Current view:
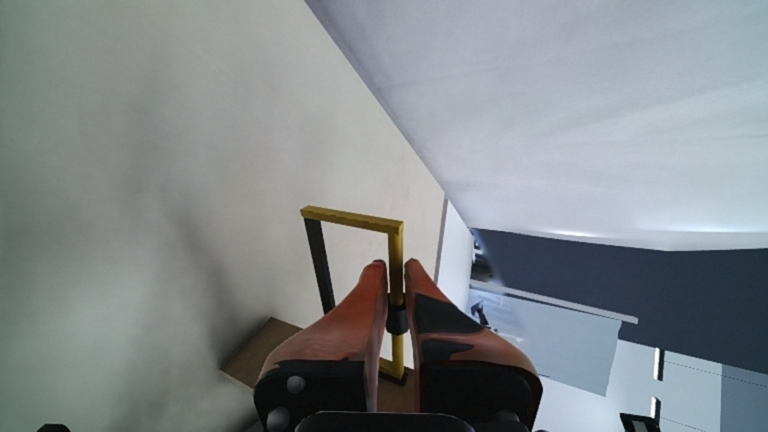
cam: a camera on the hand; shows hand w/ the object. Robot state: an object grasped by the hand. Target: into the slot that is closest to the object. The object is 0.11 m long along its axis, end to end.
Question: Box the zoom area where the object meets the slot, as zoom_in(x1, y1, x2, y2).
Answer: zoom_in(210, 132, 510, 432)
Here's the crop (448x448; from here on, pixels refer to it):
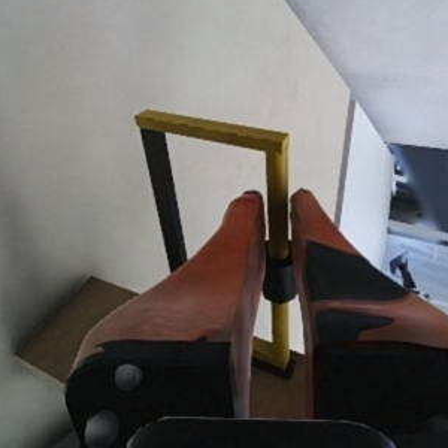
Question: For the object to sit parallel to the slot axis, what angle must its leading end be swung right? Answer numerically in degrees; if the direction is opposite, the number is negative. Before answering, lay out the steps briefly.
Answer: Leading end at (230, 339)
50 mm back along its center line: (221, 259)
If it were straight, that would be at (210, 261)
The difference has a component of 10.6 px right
At about 2.6 px/mm, that's 10.6 / 2.6 = 4.1 mm
Its back end leans asin(4.1 / 50) = 5° that way, so its leading end points left
Answer: 5
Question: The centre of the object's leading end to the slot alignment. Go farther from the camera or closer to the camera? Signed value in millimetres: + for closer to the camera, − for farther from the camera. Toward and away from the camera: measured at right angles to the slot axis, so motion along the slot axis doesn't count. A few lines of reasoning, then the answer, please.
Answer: Leading end at (230, 339), slot at (233, 347)
Gap along the axis ≈ 2.5 mm
Pushed straight in, it lands at (231, 342)
Its miss has a component of 5.3 px farther from the camera
Scale that way ≈ 2.11 px/mm
Offset = 5.3 / 2.11 = 2.5 mm
Answer: 2.5
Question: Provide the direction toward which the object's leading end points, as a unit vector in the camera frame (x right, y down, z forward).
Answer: [0.04, 0.89, 0.45]
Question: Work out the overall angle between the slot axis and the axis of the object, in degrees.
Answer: 5°
